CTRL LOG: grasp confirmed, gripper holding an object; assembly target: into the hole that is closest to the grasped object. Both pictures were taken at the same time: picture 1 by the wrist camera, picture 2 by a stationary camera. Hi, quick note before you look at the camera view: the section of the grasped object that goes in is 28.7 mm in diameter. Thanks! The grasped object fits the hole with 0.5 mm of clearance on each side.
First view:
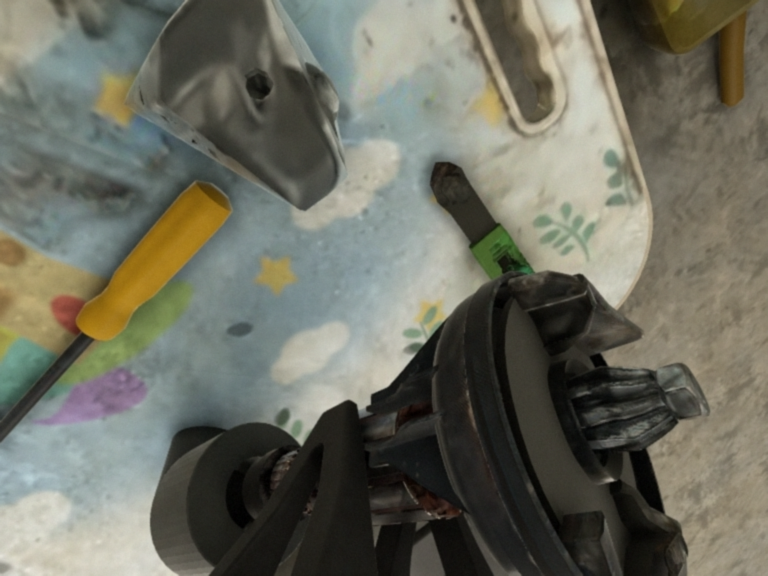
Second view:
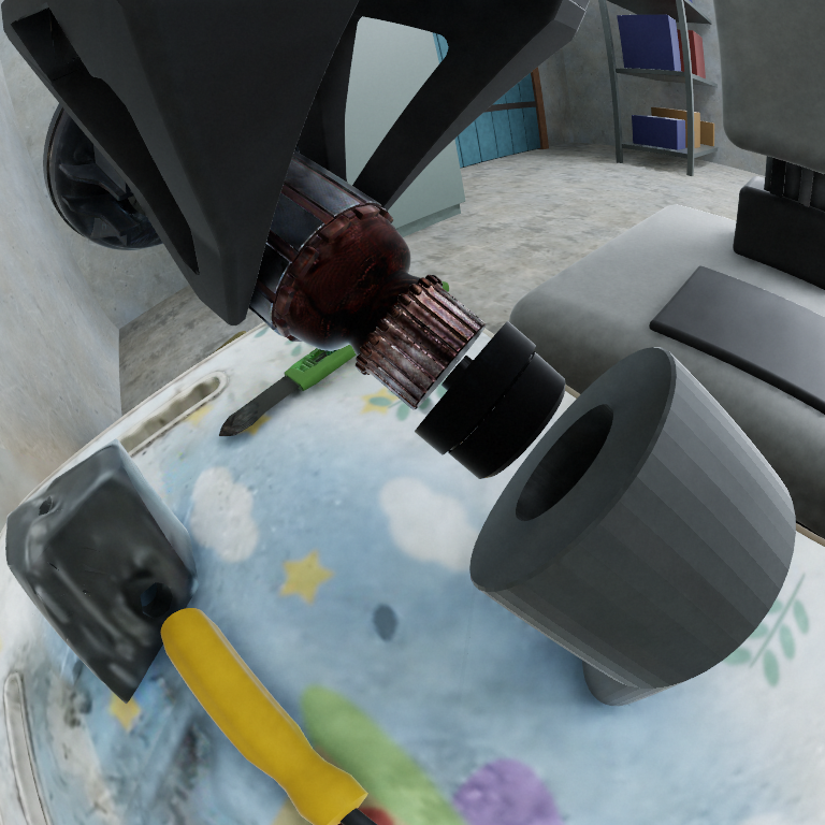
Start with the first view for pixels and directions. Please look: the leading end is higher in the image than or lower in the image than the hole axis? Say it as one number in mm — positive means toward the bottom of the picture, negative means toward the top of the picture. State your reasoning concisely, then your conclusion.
Leading end at [270, 487], hole at [258, 492]
Gap along the axis ≈ 10.1 mm
Pushed straight in, it lands at [258, 491]
Its miss has a component of 0.7 px toward the top of the picture
Scale that way ≈ 2.45 px/mm
Offset = 0.7 / 2.45 = 0.3 mm
So: -0.3

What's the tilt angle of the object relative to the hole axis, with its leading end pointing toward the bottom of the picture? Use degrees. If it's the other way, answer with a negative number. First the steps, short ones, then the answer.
Leading end at [270, 487]
50 mm back along its center line: [342, 470]
If it were straight, that would be at [342, 464]
The difference has a component of 6.2 px toward the bottom of the picture
At about 3.03 px/mm, that's 6.2 / 3.03 = 2.0 mm
Its rear end leans asin(2.0 / 50) = 2° that way, so its leading end points toward the top of the picture
So: -2

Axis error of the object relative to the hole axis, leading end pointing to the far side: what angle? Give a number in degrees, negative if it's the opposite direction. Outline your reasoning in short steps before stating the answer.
Leading end at [270, 487]
50 mm back along its center line: [342, 470]
If it were straight, that would be at [342, 464]
The difference has a component of 0.7 px to the near side
At about 2.23 px/mm, that's 0.7 / 2.23 = 0.3 mm
Its rear end leans asin(0.3 / 50) = 0° that way
So: 0
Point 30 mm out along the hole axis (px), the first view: [295, 480]
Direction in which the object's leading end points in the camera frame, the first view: [-0.69, 0.42, 0.60]
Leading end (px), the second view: [525, 431]
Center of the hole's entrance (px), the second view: [562, 461]
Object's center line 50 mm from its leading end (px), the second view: [339, 277]
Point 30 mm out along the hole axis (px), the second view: [448, 368]
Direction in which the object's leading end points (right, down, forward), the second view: [0.76, 0.65, -0.05]
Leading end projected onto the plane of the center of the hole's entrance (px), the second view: [561, 462]
